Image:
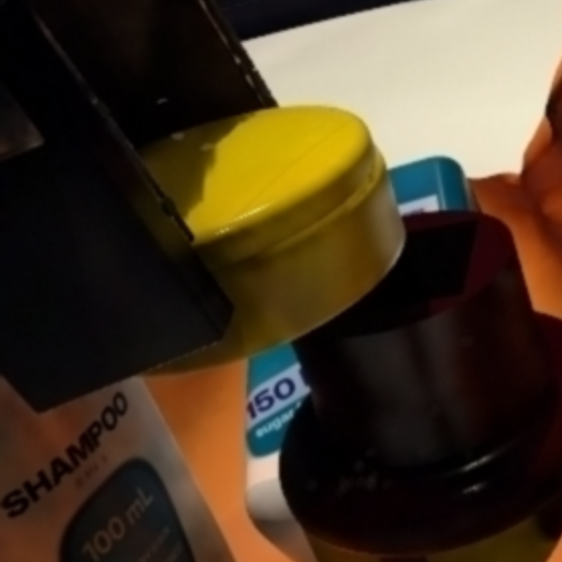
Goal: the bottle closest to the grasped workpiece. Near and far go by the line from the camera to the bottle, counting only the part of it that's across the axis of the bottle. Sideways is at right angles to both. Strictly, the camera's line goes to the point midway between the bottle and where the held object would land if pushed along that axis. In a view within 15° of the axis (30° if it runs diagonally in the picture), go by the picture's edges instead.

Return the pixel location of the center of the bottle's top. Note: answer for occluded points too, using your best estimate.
(396, 267)
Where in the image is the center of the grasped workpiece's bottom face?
(247, 278)
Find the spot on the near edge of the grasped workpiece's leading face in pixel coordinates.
(264, 352)
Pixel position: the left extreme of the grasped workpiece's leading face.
(79, 341)
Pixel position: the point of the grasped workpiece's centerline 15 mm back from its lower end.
(199, 171)
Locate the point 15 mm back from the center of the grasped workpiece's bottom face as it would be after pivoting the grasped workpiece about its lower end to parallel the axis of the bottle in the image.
(201, 170)
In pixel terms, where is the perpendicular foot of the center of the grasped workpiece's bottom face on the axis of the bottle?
(379, 216)
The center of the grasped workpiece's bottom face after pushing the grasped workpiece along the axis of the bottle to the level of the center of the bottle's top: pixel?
(270, 331)
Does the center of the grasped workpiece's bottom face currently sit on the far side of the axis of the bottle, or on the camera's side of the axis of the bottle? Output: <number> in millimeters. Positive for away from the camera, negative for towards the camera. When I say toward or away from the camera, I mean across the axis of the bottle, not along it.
-4.8
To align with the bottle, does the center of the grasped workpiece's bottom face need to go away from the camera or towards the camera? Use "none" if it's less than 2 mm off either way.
Away
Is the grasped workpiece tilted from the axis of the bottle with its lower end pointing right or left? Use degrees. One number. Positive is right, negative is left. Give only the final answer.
1.1
